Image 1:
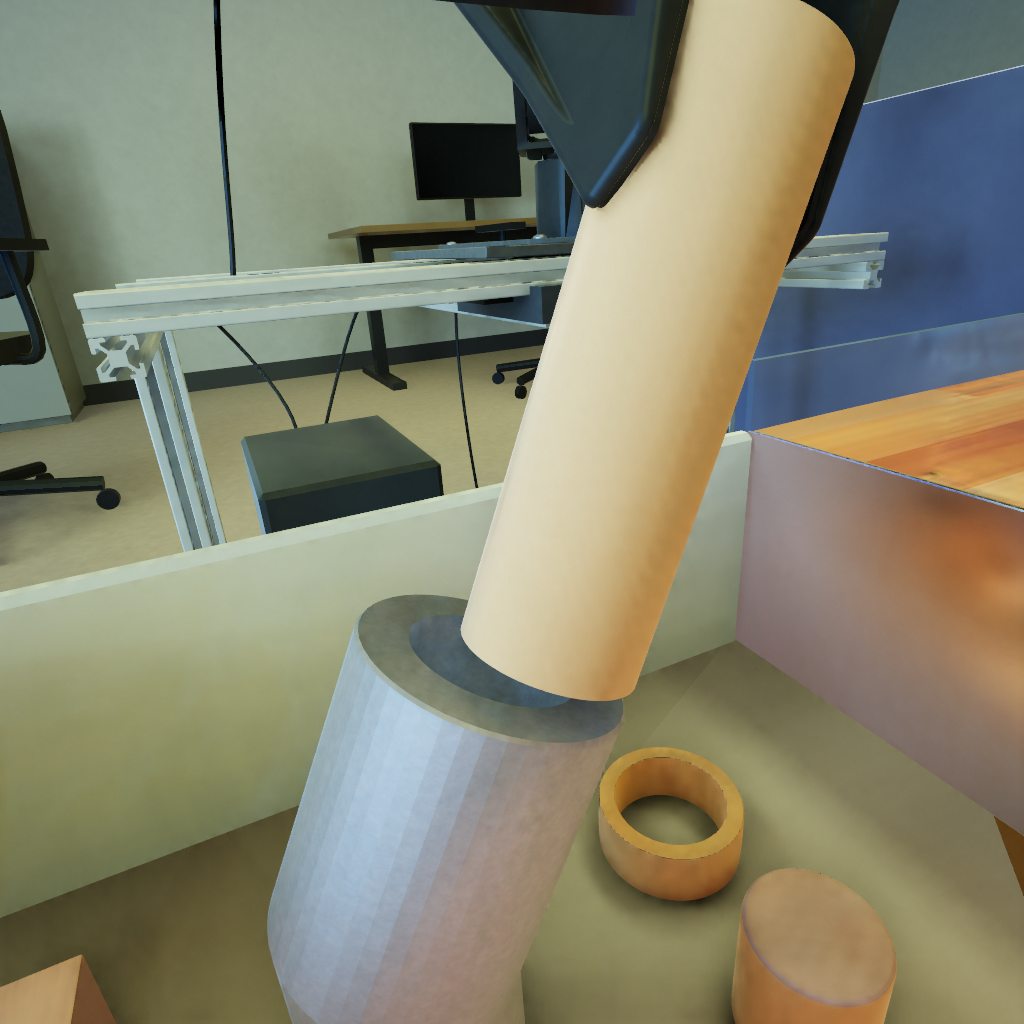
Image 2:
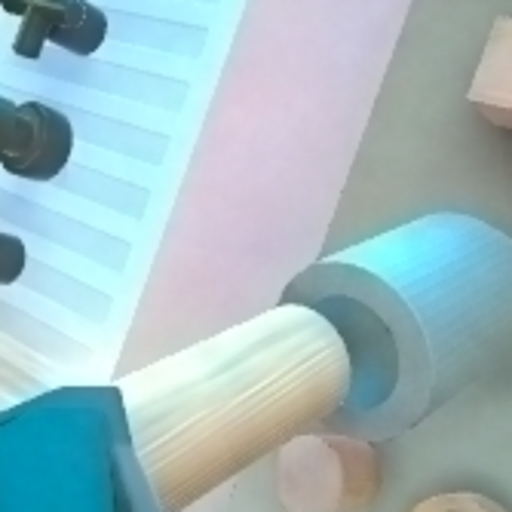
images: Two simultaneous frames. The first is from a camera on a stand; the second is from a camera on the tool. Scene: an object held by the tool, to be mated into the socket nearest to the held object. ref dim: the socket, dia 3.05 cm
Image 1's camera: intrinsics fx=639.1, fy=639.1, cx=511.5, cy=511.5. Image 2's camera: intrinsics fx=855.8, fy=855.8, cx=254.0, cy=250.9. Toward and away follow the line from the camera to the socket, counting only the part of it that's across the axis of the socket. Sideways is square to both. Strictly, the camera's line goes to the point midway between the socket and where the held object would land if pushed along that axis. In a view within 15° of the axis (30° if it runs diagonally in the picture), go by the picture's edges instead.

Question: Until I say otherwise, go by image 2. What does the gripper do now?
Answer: Swing the object's rear end 2° further from the camera, pivoting on its leading end. Move the object 3.9 mm toward the bottom of the picture and 9.1 mm nearer to the camera. Then push it straight in.
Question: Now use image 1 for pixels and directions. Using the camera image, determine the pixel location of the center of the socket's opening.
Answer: [493, 656]
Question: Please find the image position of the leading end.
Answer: [548, 651]
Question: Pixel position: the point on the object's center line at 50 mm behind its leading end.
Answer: [646, 348]
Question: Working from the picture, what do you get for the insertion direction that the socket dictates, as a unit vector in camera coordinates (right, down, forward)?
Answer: [-0.32, 0.93, 0.20]
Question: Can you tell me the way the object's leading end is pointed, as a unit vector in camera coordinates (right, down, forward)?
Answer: [-0.28, 0.94, 0.18]
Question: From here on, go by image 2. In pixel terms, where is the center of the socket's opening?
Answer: [347, 352]
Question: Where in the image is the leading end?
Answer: [301, 360]
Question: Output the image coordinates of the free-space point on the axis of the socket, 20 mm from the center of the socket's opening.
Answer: [299, 380]
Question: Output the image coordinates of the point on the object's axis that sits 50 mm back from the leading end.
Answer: [166, 435]
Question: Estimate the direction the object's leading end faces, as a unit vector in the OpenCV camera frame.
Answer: [0.61, -0.22, 0.76]
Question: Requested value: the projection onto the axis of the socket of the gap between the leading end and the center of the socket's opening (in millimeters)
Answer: 6.6 mm
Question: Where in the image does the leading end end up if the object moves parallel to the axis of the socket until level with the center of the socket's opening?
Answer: [316, 352]
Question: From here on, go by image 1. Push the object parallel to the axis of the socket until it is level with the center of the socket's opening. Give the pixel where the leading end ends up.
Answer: [534, 686]
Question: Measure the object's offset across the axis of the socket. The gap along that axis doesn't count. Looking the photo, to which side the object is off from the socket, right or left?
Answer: Right
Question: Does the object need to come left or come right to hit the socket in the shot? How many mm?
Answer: Left, 8.3 mm
